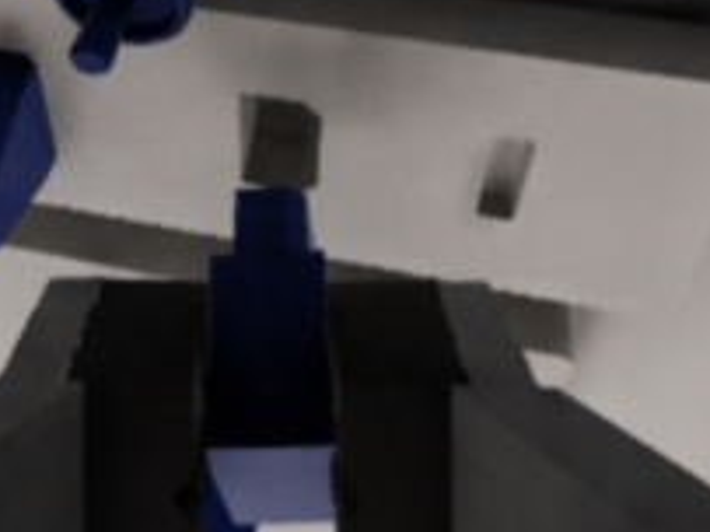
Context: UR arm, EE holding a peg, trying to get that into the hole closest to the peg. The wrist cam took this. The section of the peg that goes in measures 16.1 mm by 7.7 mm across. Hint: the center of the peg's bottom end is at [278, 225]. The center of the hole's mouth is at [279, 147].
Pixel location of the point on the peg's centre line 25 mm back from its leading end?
[280, 484]
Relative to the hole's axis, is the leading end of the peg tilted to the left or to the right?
Left
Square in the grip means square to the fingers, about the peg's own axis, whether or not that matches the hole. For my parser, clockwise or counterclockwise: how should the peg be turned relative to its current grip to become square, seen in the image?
clockwise
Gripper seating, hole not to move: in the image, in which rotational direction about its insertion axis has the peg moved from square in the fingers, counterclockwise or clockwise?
Counterclockwise
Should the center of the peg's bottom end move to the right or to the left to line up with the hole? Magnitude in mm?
Left, 1.7 mm
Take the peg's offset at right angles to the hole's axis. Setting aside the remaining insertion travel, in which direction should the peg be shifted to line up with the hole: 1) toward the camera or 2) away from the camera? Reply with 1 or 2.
2
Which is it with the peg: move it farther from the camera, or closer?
Move it farther from the camera, 4.4 mm.
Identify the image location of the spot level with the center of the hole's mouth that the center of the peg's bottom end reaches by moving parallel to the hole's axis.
[295, 129]
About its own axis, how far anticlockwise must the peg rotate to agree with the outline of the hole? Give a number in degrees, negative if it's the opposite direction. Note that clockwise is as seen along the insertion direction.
-8
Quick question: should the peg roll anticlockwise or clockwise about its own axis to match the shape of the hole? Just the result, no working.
Clockwise
